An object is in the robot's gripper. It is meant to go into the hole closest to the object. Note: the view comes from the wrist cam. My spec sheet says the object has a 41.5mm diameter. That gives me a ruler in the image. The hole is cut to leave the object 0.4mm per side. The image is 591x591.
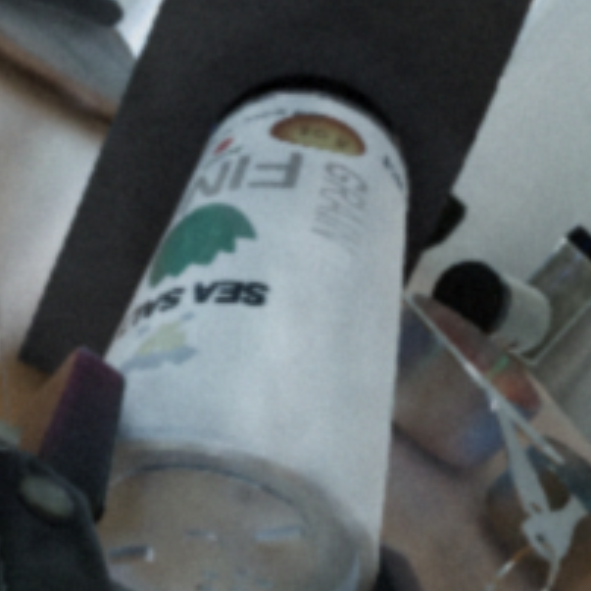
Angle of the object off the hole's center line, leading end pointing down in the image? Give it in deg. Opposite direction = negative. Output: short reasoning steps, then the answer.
Leading end at x=303, y=184
50 mm back along its center line: x=260, y=346
If it were straight, that would be at x=303, y=265
The difference has a component of 88.3 px down in the image
At about 6.27 px/mm, that's 88.3 / 6.27 = 14.1 mm
Its tail end leans asin(14.1 / 50) = 16° that way, so its leading end points up in the image
Final answer: -16
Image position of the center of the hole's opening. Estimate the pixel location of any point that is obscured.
x=302, y=175
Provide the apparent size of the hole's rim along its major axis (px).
203 px
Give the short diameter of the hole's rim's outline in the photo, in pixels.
195 px
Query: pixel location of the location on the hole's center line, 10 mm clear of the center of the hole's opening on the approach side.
x=302, y=186
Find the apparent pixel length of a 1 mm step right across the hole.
4.8
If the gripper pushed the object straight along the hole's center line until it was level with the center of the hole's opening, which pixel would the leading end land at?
x=303, y=172
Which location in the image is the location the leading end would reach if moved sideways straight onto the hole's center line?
x=302, y=187
